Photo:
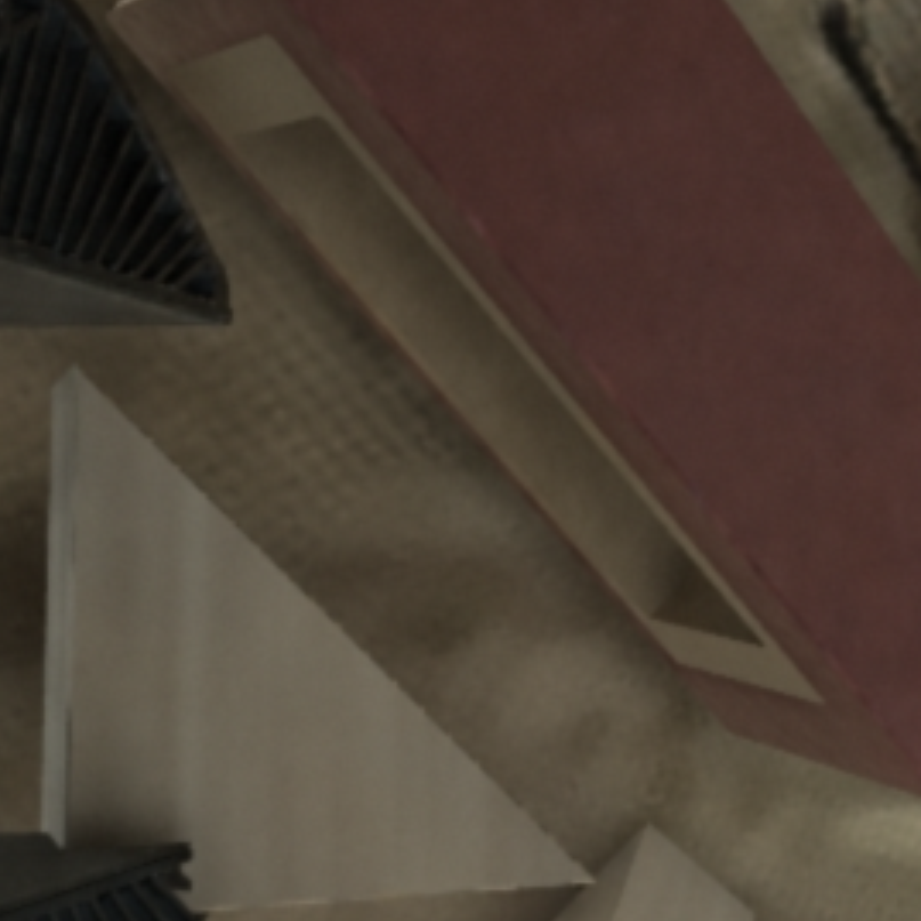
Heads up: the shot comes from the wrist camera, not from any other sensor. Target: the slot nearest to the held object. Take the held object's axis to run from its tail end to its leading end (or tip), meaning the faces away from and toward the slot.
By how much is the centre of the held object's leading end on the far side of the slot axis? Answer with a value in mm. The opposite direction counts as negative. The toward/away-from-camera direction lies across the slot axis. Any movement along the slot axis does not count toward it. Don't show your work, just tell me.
-1.7

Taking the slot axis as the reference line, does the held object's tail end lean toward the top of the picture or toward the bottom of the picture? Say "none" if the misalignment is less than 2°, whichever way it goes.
none

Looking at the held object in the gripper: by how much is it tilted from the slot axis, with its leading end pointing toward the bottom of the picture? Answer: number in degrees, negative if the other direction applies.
1

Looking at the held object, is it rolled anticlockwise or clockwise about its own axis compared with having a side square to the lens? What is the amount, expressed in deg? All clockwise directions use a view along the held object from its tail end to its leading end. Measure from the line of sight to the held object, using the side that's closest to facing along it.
9° clockwise

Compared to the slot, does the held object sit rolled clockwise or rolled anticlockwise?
Anticlockwise

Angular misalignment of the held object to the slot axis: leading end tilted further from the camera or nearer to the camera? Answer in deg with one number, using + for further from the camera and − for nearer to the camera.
-1
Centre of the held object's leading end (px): [326, 635]
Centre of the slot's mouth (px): [507, 400]
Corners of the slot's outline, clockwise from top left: [230, 136], [322, 114], [767, 648], [648, 618]

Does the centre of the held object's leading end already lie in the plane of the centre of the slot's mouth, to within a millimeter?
No
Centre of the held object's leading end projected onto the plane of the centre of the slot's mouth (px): [537, 423]
